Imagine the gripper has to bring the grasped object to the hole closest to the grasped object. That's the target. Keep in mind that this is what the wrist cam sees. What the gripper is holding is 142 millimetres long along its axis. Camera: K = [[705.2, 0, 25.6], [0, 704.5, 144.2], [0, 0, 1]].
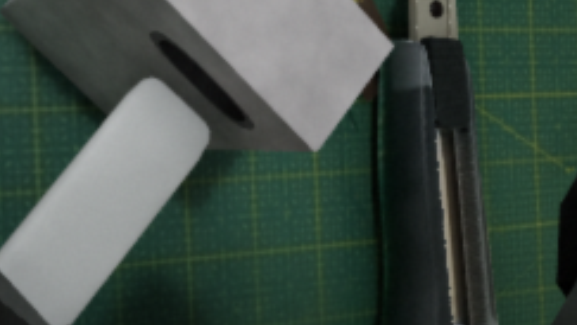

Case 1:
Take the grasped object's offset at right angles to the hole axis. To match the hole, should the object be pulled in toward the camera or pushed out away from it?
Pulled in
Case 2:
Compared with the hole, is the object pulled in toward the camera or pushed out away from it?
Pushed out
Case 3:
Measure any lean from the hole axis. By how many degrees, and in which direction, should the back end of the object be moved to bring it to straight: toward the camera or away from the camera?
4°, toward the camera
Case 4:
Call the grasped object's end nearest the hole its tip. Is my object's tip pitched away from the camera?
No.
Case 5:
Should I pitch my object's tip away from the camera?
Yes.
